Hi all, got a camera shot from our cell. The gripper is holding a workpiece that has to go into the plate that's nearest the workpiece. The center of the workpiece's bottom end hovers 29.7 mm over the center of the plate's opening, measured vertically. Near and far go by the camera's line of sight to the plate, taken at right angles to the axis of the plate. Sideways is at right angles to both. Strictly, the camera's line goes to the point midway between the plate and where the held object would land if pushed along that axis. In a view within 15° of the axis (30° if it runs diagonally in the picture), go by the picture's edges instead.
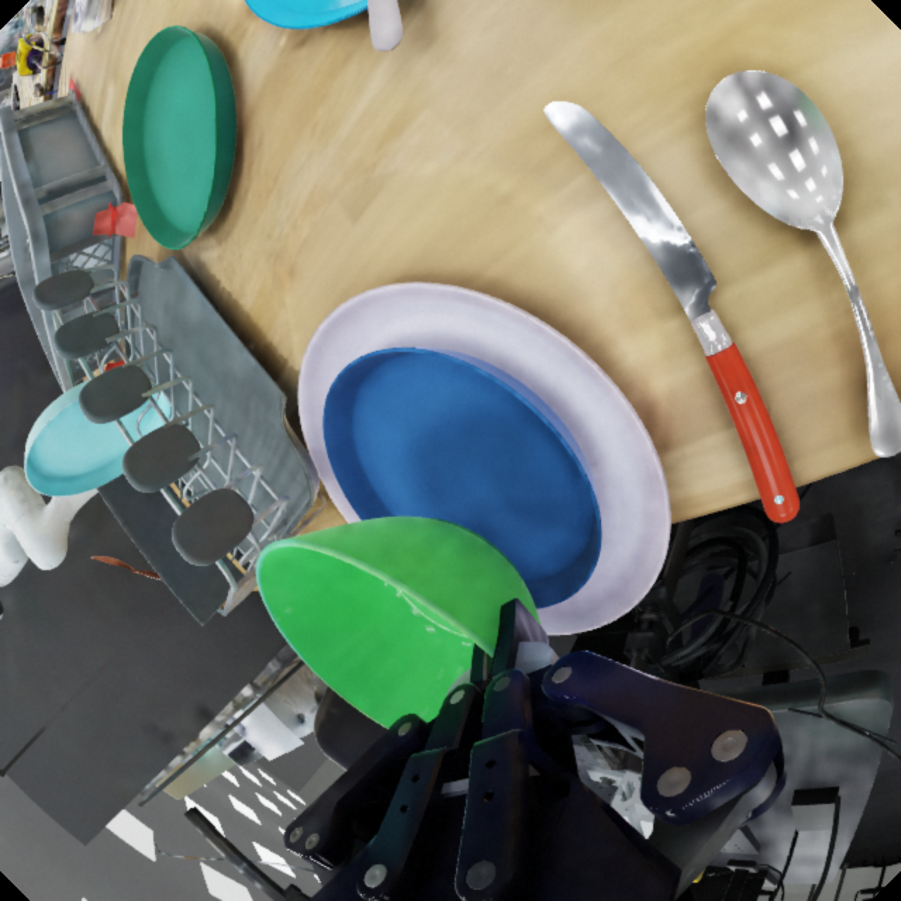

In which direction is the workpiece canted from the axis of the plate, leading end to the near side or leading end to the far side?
Far side
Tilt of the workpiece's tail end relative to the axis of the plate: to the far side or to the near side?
Near side
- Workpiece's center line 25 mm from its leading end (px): (431, 613)
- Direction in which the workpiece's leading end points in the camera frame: [0.47, -0.46, 0.75]
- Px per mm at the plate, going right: 1.7
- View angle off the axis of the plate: 54°
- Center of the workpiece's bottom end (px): (454, 581)
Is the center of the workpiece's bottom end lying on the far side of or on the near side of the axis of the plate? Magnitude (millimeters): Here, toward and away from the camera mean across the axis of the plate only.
10.5 mm to the far side
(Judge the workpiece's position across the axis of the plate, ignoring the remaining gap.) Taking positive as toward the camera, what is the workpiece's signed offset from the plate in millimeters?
-10.5 mm
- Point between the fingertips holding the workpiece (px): (517, 626)
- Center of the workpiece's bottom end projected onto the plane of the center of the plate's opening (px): (480, 545)
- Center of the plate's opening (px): (442, 502)
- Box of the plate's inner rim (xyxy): [324, 352, 597, 607]
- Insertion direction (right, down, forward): [0.52, -0.54, 0.67]
